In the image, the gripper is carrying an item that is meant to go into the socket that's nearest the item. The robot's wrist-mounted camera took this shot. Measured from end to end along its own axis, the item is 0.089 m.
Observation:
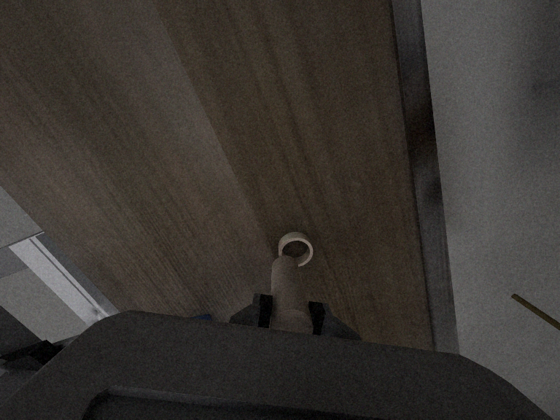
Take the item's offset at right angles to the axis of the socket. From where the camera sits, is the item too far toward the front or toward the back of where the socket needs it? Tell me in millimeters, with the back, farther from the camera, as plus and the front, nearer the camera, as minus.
+8.4 mm

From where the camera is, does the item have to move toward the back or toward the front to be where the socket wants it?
front

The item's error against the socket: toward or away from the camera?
Away

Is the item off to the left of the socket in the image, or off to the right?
It's off to the left.

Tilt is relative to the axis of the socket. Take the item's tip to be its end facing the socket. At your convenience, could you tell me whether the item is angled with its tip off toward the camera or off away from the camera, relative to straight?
Away

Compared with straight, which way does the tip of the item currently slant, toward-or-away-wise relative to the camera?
Away from the camera
